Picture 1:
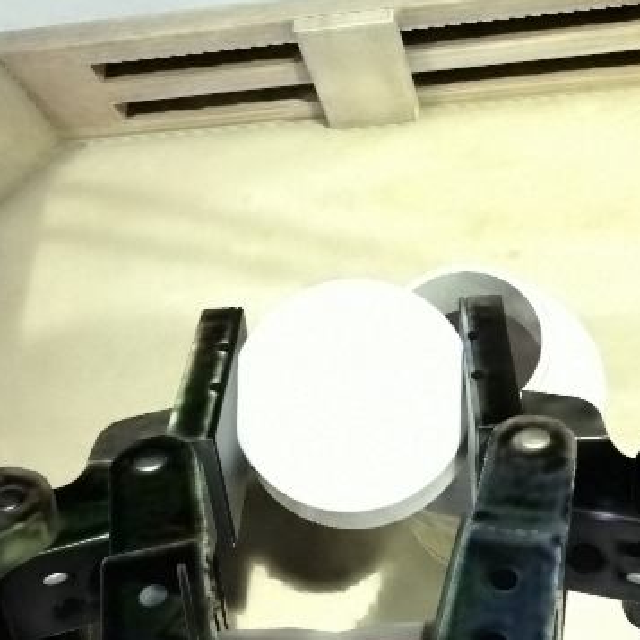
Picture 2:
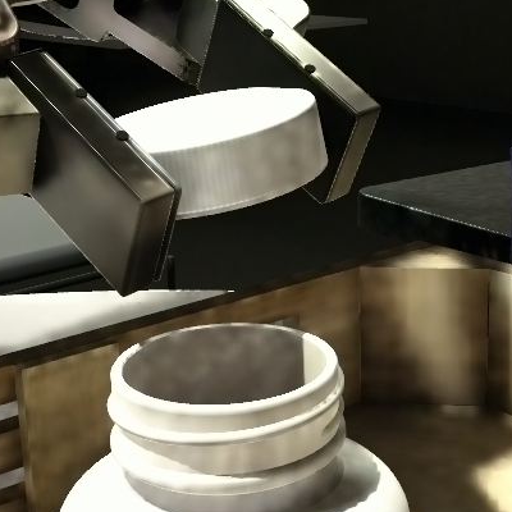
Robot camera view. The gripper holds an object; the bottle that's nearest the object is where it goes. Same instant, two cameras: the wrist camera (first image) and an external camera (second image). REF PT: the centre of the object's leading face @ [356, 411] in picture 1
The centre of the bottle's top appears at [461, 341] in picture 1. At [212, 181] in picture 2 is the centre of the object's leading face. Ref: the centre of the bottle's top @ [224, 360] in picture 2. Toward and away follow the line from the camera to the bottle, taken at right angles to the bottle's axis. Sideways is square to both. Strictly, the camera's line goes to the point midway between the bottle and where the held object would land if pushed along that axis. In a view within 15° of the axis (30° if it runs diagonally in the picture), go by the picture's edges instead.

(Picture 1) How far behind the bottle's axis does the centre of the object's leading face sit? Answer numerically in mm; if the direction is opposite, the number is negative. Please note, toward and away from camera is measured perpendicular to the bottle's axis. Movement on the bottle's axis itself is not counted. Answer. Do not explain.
-14.7
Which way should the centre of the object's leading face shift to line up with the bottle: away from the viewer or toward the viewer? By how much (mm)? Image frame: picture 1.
14.7 mm away
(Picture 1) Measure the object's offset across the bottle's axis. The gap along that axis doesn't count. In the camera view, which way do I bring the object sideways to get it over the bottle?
To the right
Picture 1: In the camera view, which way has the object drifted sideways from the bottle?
To the left
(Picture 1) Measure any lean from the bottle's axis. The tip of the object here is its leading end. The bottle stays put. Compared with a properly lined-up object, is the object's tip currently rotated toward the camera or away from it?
The tip is rotated 6° away from the camera.
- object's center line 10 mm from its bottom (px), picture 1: [352, 392]
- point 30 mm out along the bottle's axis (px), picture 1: [437, 267]
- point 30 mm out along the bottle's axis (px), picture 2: [215, 169]
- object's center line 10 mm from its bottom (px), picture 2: [200, 124]
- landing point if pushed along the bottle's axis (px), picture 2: [218, 304]
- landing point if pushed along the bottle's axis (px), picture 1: [382, 453]
